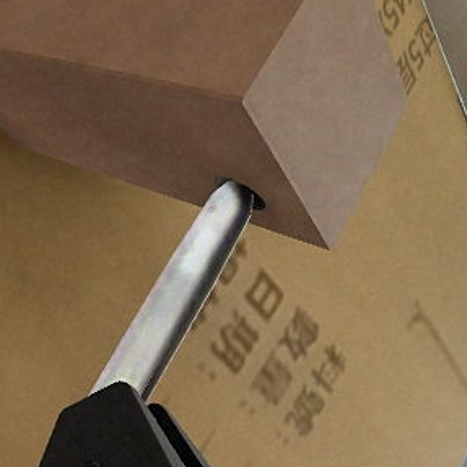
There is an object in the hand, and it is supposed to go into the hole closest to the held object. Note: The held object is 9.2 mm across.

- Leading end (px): (241, 188)
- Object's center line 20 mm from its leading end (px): (188, 277)
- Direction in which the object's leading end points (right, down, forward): [0.49, -0.82, 0.30]
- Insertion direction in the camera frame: [0.50, -0.82, 0.28]
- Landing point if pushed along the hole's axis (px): (245, 181)
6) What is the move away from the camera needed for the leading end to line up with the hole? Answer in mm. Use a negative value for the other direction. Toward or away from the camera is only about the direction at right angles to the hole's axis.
7.4
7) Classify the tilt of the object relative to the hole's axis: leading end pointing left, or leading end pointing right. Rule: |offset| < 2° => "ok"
ok
